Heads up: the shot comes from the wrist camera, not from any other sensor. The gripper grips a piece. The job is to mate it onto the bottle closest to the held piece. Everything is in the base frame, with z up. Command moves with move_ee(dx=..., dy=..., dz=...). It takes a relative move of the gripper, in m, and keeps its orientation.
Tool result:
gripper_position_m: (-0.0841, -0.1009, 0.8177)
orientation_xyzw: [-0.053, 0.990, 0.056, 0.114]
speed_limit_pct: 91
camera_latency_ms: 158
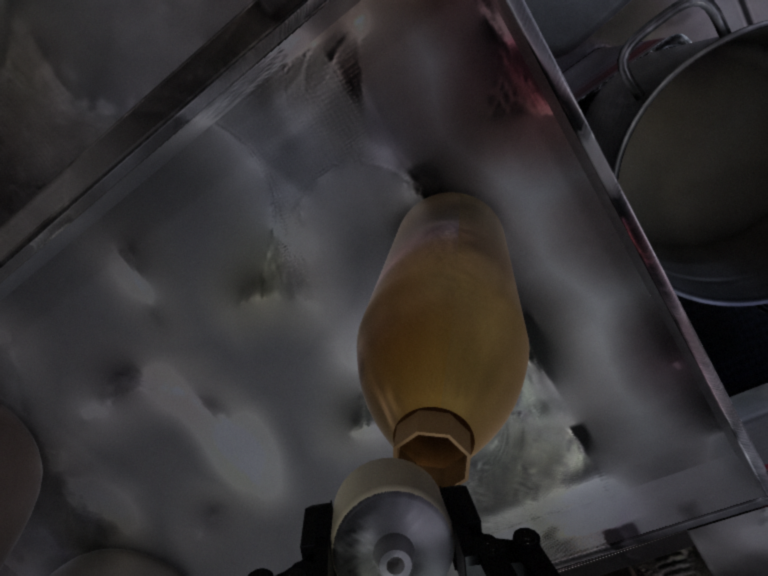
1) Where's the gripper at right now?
(-0.0841, -0.1009, 0.8177)
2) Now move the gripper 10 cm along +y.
move_ee(dx=0.0000, dy=0.1000, dz=0.0000)
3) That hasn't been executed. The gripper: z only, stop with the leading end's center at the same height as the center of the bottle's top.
move_ee(dx=0.0000, dy=0.0000, dz=-0.0265)
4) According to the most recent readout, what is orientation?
[-0.053, 0.990, 0.056, 0.114]
